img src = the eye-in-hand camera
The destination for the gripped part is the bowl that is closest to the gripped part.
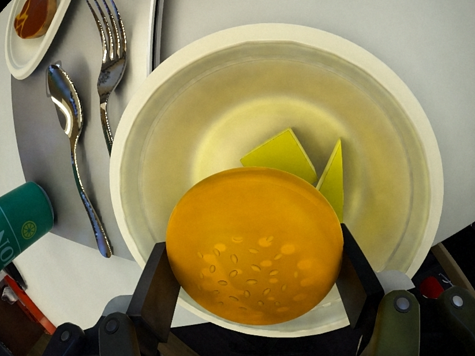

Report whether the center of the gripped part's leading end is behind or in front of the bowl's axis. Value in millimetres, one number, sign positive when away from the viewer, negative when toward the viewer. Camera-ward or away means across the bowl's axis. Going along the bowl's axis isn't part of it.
6.6
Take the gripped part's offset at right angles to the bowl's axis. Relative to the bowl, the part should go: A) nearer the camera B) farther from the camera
A
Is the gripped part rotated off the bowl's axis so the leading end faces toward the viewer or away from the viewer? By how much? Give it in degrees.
6° away
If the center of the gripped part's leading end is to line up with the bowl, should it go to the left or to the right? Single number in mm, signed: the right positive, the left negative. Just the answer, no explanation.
1.8
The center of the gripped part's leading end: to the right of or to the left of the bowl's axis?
Left
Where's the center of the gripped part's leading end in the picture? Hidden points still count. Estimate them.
(252, 252)
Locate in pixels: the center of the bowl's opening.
(262, 233)
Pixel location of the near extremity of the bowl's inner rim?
(310, 46)
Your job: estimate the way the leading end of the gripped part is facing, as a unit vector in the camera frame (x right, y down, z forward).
[0.20, -0.38, 0.90]
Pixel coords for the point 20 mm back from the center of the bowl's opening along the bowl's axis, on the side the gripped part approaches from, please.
(253, 266)
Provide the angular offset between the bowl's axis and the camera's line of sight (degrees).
33
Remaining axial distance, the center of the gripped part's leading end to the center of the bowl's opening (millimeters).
4.9 mm
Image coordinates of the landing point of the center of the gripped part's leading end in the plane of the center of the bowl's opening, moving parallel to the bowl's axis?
(254, 245)
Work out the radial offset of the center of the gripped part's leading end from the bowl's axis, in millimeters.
6.8
